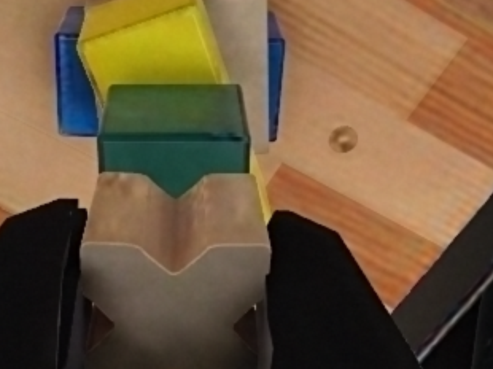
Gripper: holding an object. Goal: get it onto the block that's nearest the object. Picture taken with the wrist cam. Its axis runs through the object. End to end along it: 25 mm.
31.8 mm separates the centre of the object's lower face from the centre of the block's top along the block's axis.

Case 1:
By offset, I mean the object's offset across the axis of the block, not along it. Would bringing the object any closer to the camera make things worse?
Yes

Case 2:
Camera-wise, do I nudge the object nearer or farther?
farther

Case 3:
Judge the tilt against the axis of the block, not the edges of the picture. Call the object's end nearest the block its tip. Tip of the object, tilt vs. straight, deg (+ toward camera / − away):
-4°

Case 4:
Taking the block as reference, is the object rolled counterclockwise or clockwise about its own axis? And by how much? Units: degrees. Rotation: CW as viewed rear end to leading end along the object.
clockwise, 1°

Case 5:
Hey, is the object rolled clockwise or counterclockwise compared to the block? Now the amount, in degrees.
clockwise, 1°
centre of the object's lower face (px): [175, 243]
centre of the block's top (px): [173, 203]
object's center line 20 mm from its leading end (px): [173, 308]
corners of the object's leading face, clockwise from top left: [95, 170], [256, 172], [248, 312], [99, 309]
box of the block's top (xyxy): [95, 136, 251, 265]
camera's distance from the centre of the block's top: 16.7 cm
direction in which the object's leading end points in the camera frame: [0.02, -0.41, 0.91]
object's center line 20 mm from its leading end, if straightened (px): [174, 317]
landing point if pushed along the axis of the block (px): [175, 159]
